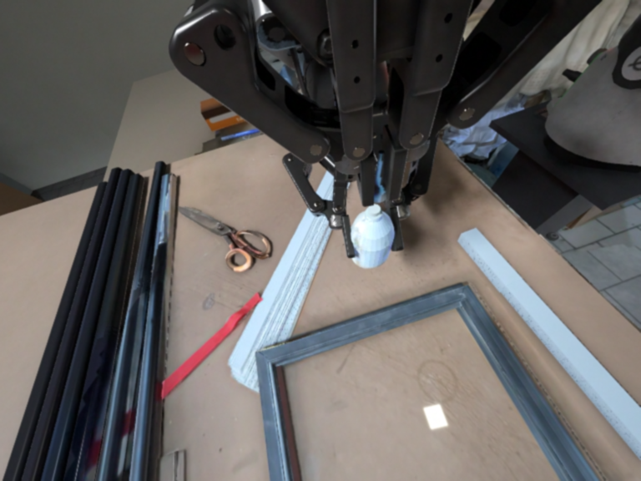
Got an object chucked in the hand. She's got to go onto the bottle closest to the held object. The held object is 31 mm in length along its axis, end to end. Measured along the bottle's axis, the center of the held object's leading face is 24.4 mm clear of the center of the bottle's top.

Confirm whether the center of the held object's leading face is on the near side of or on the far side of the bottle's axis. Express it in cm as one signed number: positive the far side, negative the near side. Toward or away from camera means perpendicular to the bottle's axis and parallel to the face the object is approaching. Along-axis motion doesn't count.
-0.78
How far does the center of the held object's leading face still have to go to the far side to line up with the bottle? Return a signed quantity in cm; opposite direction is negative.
0.78
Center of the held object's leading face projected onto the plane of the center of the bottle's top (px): (375, 217)
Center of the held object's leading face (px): (377, 194)
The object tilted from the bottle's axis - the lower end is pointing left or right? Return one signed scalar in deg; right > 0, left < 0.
1
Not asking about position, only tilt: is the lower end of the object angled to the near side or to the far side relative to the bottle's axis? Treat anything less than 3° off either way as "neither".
neither
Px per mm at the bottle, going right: 1.4
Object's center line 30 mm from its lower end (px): (381, 154)
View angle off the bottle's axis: 38°
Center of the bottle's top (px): (374, 208)
